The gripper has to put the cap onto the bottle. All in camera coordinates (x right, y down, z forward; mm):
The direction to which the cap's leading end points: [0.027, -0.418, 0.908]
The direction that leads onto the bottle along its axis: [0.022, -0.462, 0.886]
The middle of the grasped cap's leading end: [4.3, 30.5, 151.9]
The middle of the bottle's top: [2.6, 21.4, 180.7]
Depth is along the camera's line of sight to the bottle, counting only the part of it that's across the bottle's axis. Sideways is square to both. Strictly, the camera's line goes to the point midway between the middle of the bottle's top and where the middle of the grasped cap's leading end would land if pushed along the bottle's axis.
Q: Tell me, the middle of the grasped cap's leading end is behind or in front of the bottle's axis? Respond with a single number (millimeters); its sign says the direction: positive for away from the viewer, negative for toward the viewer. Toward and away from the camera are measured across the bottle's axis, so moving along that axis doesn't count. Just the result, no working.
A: -5
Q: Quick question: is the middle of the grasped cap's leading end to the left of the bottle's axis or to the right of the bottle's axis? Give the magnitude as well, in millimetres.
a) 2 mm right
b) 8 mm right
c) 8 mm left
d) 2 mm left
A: a
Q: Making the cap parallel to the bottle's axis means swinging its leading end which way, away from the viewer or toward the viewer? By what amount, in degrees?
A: Toward, 2.8°
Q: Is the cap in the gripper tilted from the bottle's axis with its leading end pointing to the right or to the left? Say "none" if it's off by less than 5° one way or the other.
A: none
